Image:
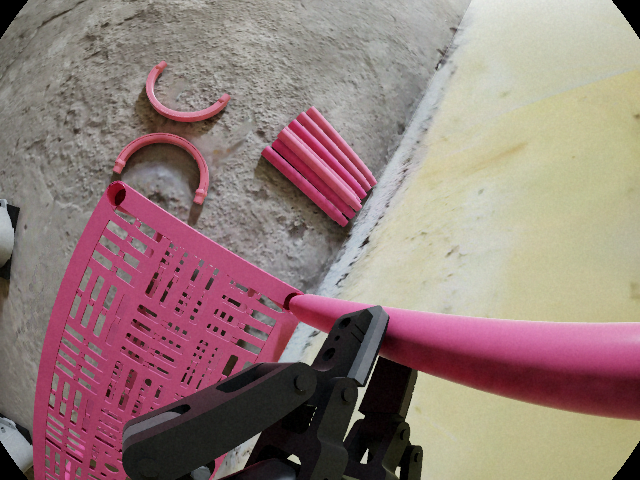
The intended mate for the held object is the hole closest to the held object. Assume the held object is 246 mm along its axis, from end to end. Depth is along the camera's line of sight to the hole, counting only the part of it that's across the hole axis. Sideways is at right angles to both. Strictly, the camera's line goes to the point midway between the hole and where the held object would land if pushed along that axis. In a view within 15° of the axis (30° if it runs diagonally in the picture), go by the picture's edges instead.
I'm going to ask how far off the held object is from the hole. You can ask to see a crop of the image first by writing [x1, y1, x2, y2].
[240, 250, 340, 350]
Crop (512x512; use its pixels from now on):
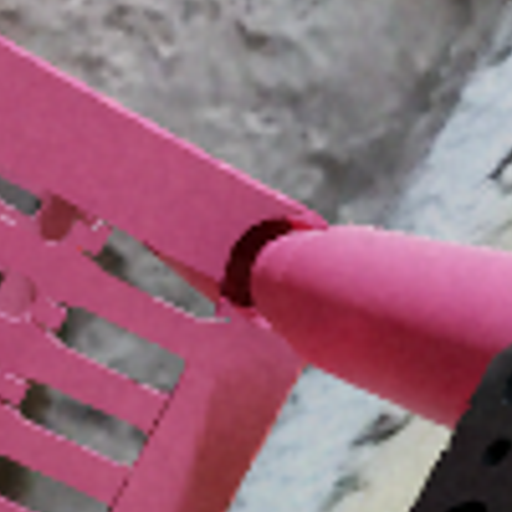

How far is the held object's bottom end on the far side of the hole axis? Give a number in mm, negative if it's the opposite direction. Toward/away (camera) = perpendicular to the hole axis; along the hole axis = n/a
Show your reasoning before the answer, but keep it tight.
Leading end at [297, 283], hole at [280, 273]
Gap along the axis ≈ 9.1 mm
Pushed straight in, it lands at [283, 274]
Its miss has a component of 2.8 px further from the camera
Scale that way ≈ 5.1 px/mm
Offset = 2.8 / 5.1 = 0.5 mm
=> 0.5

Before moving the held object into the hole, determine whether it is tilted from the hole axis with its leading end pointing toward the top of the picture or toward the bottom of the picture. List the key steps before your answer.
Leading end at [297, 283]
50 mm back along its center line: [414, 320]
If it were straight, that would be at [398, 341]
The difference has a component of 26.2 px toward the top of the picture
At about 6.85 px/mm, that's 26.2 / 6.85 = 3.8 mm
Its back end leans asin(3.8 / 50) = 4° that way, so its leading end points toward the bottom of the picture
=> down
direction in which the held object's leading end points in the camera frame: [-0.42, 0.12, 0.90]
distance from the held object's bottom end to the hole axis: 0.6 mm
